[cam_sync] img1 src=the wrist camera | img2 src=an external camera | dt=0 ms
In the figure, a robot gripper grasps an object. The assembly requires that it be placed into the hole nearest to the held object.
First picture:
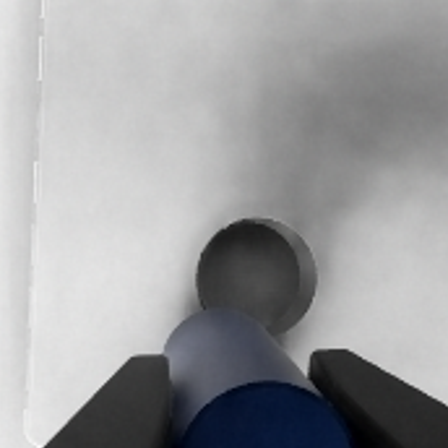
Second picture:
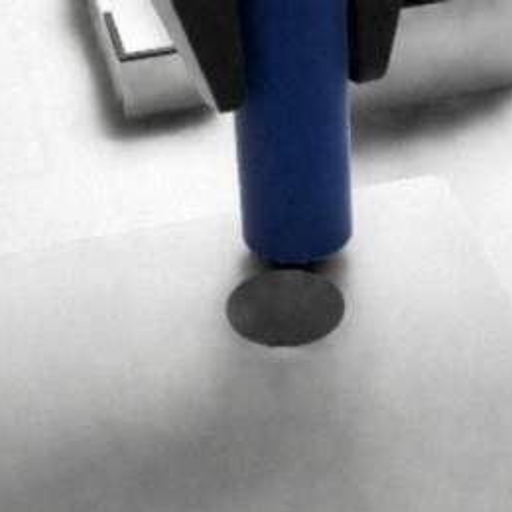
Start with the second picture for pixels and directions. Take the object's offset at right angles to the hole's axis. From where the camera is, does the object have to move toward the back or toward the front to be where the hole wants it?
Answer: front
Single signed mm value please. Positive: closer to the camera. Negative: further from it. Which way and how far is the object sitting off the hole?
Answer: -13.1
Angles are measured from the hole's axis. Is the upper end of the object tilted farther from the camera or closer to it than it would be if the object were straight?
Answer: farther
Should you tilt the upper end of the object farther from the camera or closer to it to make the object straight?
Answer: closer
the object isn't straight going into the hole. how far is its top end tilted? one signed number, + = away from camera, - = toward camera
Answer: +4°
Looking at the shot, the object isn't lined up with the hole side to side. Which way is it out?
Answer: Right
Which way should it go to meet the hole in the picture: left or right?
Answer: Left
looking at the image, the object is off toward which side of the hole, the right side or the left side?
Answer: the right side
